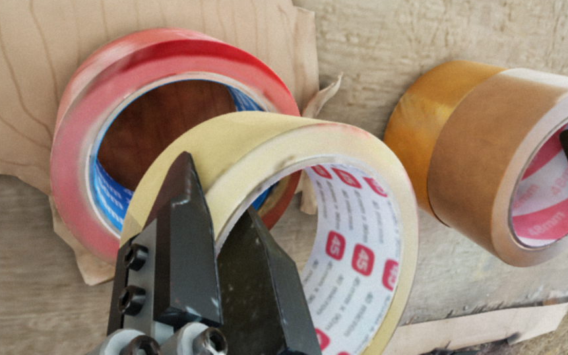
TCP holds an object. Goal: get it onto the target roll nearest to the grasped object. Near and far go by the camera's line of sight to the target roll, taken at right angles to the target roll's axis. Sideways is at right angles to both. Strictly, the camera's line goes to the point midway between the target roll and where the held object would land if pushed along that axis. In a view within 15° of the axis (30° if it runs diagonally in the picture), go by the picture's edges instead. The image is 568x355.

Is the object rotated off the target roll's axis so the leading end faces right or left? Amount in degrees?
12.8° left
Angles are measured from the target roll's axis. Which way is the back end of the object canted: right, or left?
It's canted right.
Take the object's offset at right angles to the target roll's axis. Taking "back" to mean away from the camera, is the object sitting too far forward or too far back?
too far back
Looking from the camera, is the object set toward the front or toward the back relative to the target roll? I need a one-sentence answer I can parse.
It is set toward the back.
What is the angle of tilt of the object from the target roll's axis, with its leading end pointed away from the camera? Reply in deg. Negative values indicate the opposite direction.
5.4
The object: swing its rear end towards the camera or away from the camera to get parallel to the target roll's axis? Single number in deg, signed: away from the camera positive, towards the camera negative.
5.4
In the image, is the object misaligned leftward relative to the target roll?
No
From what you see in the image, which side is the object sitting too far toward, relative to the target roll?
The right
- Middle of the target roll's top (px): (192, 170)
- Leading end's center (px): (245, 233)
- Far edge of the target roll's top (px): (246, 252)
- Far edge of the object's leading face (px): (296, 310)
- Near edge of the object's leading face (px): (180, 135)
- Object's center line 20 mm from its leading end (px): (272, 251)
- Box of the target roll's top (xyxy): [49, 38, 305, 278]
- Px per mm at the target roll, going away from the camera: 2.2
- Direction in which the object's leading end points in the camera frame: [-0.51, -0.14, 0.85]
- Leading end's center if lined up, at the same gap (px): (201, 184)
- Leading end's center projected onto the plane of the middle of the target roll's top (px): (234, 217)
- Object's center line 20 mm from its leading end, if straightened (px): (264, 263)
